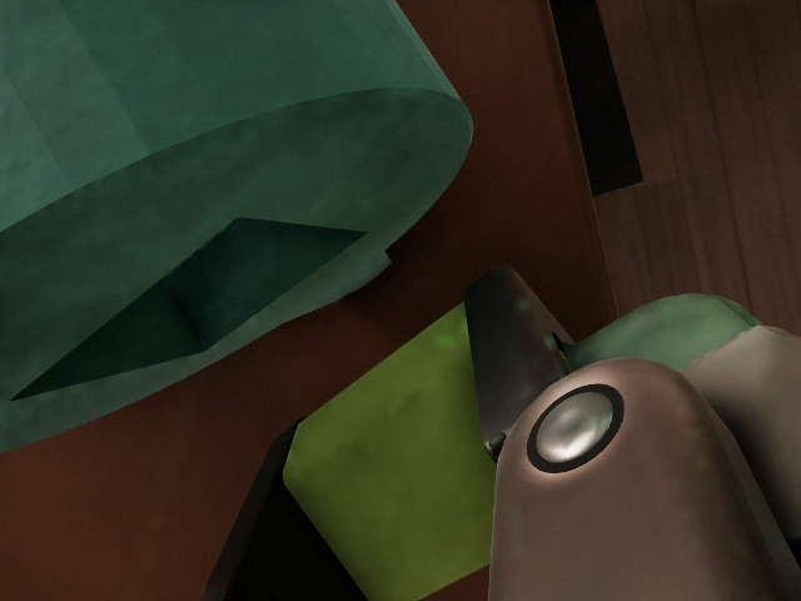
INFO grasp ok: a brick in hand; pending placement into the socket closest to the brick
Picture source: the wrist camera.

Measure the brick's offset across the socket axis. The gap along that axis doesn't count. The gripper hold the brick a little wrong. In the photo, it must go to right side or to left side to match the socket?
Left side
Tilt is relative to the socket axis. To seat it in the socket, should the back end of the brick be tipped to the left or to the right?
left
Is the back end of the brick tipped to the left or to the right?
right
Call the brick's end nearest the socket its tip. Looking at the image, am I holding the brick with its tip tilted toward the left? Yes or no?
Yes
